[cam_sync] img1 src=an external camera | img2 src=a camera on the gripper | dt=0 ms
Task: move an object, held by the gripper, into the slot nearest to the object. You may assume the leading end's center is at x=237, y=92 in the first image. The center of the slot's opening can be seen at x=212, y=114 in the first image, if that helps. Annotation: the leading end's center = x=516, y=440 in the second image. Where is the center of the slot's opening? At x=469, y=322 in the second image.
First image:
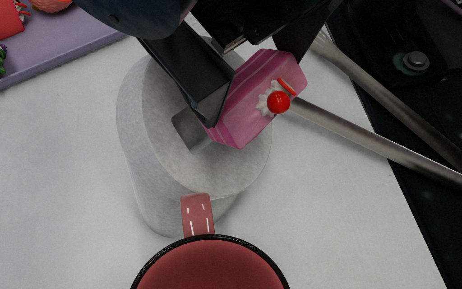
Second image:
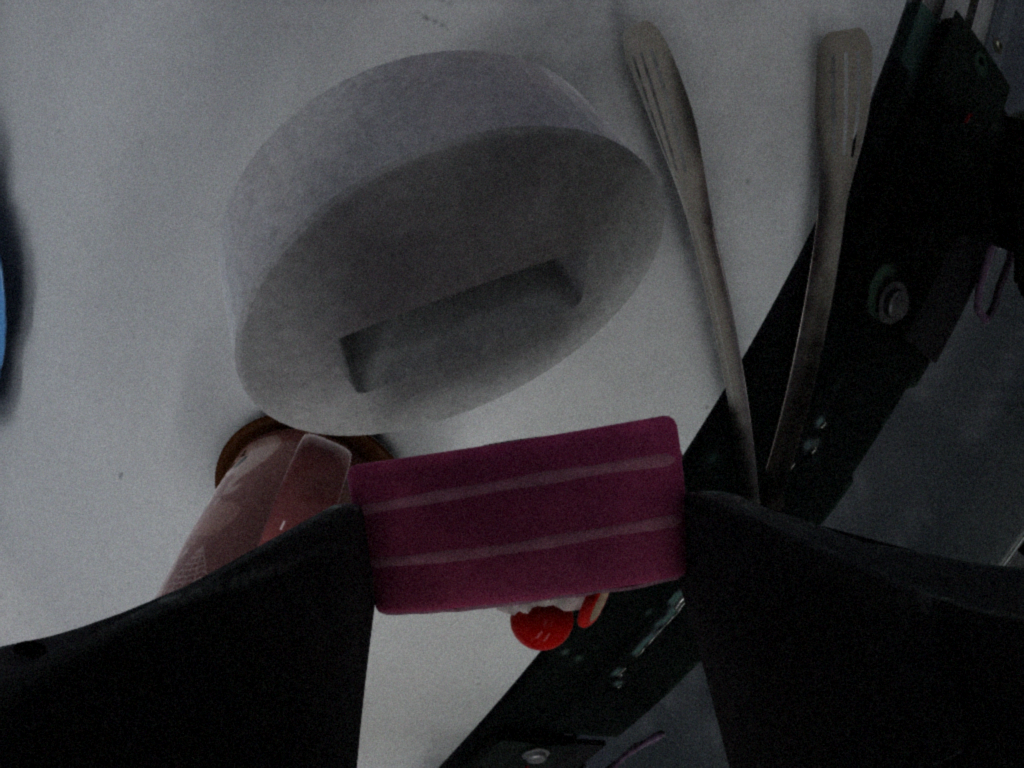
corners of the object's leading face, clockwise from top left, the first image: x=189, y=108, x=261, y=44, x=278, y=77, x=211, y=141
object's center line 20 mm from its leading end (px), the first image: x=255, y=95
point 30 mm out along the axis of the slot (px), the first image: x=240, y=103
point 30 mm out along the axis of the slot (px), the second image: x=518, y=421
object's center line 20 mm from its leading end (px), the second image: x=529, y=531
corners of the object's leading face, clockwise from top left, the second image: x=344, y=460, x=681, y=411, x=656, y=420, x=388, y=460
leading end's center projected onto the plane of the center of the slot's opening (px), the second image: x=452, y=310
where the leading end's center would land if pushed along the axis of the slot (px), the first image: x=203, y=106
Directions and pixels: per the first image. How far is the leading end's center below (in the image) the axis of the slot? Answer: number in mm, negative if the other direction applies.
-7.3
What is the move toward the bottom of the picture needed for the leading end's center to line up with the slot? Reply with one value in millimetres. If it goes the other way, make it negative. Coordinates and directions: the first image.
7.3
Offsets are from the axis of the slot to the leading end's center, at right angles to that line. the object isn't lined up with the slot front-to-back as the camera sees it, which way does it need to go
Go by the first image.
back, away from the camera
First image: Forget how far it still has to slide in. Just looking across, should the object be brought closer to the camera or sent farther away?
farther away
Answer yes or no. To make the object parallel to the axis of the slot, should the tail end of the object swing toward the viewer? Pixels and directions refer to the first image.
no
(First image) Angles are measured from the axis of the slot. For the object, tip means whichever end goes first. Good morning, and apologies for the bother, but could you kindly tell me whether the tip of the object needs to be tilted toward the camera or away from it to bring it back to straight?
Toward
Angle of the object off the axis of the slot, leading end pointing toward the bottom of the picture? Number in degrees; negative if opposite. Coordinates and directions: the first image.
-18
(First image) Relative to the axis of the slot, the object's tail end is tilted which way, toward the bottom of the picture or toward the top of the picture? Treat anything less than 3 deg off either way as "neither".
down
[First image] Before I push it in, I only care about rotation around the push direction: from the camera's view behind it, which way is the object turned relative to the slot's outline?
Counterclockwise
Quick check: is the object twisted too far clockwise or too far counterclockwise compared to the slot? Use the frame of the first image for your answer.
counterclockwise
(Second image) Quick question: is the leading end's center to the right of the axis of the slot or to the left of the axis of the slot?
left
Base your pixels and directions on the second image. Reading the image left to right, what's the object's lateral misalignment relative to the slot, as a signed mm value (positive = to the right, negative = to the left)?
-2.3 mm
